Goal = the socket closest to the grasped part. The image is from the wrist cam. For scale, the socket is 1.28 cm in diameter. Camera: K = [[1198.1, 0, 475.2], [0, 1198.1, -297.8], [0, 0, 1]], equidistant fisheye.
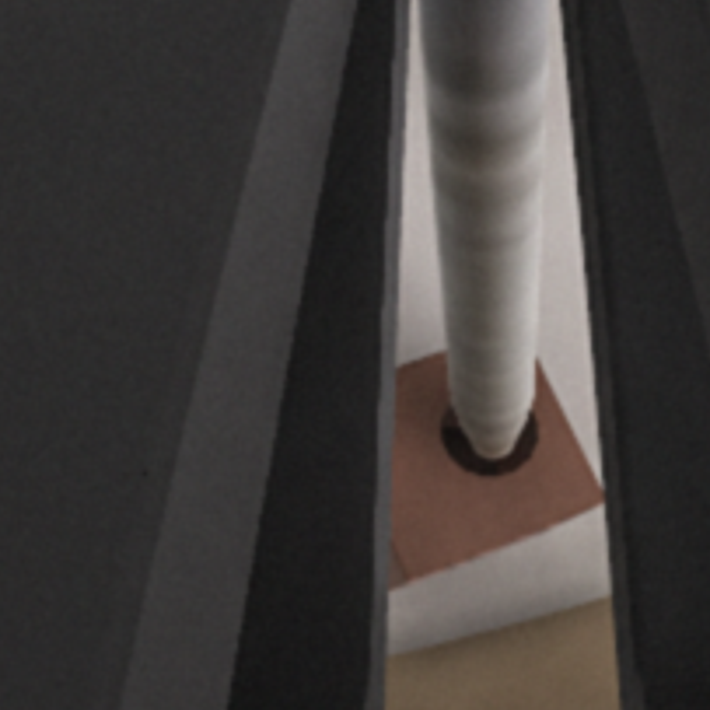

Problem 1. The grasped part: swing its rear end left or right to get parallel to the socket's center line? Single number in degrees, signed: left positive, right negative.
-10
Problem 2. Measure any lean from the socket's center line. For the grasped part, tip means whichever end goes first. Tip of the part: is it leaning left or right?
Right.
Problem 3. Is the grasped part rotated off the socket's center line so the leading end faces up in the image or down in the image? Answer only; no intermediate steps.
Down
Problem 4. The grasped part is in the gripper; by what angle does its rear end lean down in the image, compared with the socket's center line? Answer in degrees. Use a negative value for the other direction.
-11
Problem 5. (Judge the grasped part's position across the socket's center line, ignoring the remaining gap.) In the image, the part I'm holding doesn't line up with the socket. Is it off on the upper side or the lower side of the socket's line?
lower
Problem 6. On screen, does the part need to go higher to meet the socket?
Yes
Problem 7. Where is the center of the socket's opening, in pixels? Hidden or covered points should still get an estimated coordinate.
(489, 430)
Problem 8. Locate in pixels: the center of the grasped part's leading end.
(493, 442)
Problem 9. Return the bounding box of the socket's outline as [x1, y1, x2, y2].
[440, 385, 538, 476]
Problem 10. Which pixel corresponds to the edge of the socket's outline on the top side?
(489, 384)
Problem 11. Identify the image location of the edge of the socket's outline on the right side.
(538, 431)
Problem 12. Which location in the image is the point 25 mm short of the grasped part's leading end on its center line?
(491, 362)
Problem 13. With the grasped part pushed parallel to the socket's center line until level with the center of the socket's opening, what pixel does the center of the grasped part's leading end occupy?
(490, 444)
